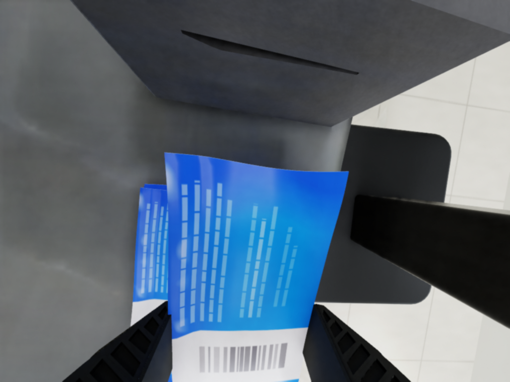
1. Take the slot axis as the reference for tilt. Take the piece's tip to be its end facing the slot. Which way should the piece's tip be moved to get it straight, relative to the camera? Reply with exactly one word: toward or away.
away
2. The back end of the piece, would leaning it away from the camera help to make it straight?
No
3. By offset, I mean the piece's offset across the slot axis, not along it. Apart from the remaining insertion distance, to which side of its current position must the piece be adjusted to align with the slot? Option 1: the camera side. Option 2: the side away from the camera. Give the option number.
2
